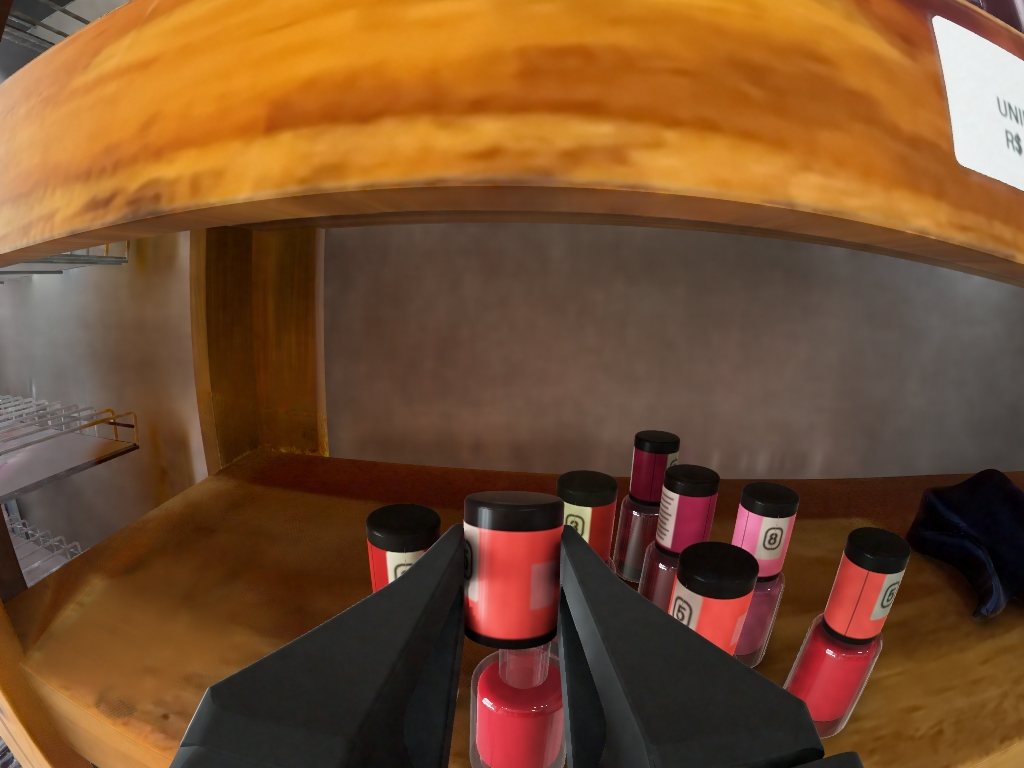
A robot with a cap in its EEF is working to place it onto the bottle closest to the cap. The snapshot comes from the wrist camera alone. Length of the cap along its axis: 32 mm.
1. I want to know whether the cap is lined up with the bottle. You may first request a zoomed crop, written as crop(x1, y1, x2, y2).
crop(320, 440, 600, 720)
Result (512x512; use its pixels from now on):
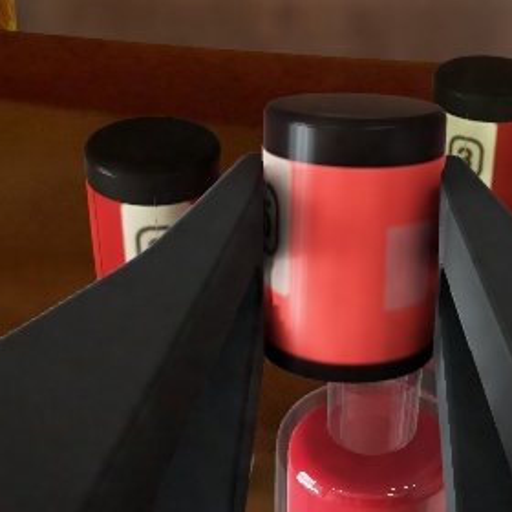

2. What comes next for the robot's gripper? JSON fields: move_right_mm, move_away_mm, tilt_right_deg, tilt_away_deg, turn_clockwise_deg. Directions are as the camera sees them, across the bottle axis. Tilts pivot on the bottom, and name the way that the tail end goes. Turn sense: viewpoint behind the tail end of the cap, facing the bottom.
{"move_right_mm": 3.8, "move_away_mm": 8.0, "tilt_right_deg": 1, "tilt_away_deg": -15, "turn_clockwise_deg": 0}
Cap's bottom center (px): (347, 346)
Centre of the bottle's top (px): (375, 367)
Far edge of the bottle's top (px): (376, 339)
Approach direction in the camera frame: [-0.03, 0.98, 0.19]
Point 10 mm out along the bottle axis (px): (378, 312)
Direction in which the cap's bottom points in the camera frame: [-0.03, 1.00, -0.07]
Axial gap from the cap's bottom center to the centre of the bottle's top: 10.2 mm
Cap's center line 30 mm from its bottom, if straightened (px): (356, 139)
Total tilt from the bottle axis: 15 degrees
